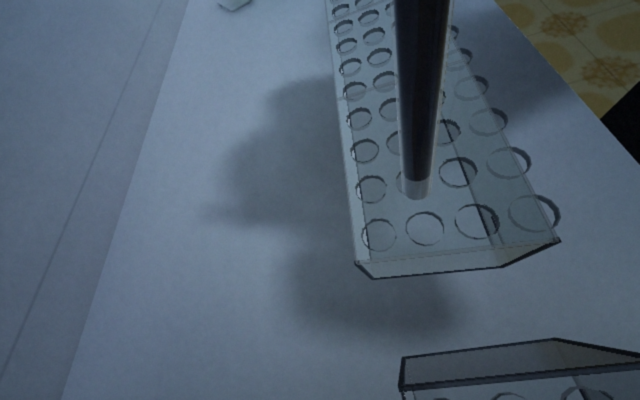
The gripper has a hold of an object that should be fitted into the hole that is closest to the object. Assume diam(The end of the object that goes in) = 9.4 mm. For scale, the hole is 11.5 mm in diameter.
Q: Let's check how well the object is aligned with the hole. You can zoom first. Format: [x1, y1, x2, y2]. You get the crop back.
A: [380, 120, 540, 280]
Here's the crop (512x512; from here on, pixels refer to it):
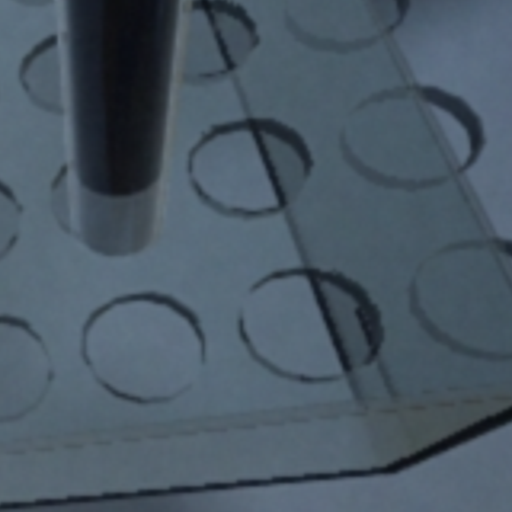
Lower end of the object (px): (116, 224)
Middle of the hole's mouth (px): (103, 193)
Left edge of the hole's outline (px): (50, 191)
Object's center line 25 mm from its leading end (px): (119, 69)
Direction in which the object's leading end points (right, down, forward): [0.32, 0.50, 0.81]
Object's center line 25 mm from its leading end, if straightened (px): (127, 96)
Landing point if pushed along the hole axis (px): (115, 231)
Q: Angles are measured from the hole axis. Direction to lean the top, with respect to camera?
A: Toward the camera.
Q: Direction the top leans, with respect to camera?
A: Away from the camera.
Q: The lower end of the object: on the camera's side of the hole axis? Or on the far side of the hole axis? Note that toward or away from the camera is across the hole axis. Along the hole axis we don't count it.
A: Camera's side
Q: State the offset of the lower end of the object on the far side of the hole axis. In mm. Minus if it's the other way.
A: -4.9
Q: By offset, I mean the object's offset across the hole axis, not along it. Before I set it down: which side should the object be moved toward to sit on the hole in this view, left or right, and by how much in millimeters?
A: Left, 1.6 millimeters
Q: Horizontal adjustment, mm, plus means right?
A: -1.6 mm
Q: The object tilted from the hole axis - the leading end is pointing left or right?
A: Right
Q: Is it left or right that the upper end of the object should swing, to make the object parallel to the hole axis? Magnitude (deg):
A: Right, 2 deg
